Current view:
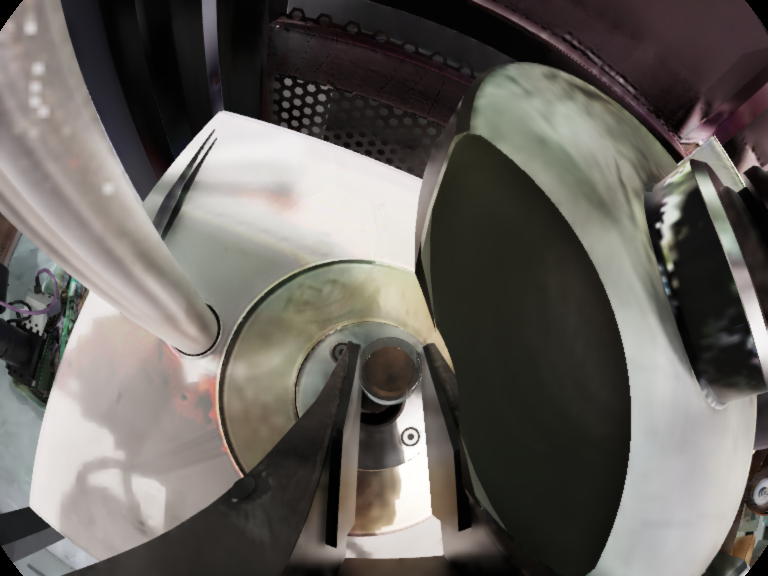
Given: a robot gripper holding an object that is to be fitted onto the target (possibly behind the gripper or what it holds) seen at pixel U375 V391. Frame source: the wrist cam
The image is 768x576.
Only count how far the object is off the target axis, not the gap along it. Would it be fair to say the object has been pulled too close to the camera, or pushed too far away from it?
pushed
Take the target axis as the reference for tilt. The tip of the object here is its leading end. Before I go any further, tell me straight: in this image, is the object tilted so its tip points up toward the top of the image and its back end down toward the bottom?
No
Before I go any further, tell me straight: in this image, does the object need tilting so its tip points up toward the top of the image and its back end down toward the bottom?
Yes
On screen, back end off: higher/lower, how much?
Higher, 9°
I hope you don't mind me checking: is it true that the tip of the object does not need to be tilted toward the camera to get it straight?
No
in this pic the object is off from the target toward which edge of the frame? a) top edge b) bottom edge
a
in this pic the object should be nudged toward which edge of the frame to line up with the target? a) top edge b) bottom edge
b
